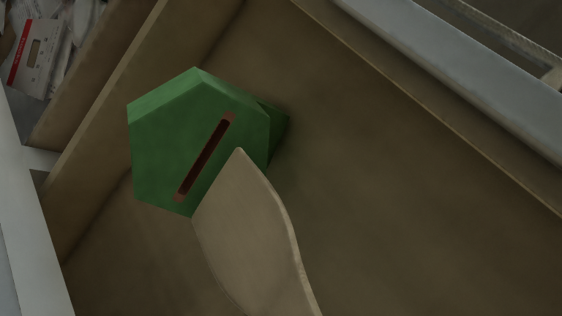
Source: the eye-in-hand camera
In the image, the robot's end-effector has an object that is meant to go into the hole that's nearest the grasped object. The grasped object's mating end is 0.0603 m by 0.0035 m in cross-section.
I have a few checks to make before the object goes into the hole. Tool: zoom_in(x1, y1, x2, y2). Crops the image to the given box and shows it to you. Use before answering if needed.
zoom_in(70, 30, 350, 310)
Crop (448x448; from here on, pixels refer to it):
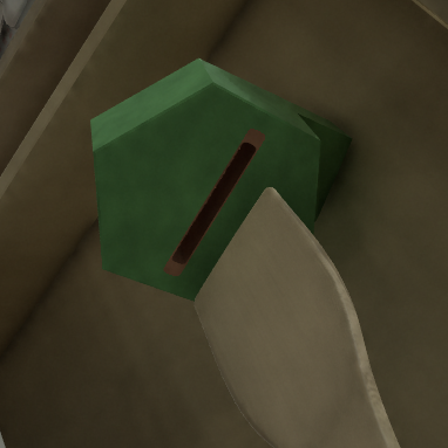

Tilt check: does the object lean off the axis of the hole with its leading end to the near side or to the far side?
near side

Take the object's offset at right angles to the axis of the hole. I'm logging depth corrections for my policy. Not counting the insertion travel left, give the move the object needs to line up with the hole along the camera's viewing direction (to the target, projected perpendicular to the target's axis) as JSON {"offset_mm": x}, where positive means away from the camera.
{"offset_mm": -3.2}

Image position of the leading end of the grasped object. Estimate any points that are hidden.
[230, 244]

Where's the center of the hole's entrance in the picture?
[213, 204]

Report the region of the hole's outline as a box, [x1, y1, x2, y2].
[170, 140, 257, 265]

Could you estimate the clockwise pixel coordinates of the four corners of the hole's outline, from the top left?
[244, 140], [257, 147], [184, 265], [170, 260]

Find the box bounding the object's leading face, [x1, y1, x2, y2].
[193, 187, 269, 298]

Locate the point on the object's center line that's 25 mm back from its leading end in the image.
[251, 279]

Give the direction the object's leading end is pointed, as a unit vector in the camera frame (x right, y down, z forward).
[-0.43, -0.49, 0.76]

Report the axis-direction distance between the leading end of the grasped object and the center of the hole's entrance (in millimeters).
30.4

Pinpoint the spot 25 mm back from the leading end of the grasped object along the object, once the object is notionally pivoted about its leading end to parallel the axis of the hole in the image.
[244, 277]

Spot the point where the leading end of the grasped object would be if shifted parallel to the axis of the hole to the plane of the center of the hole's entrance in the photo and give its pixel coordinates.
[216, 210]
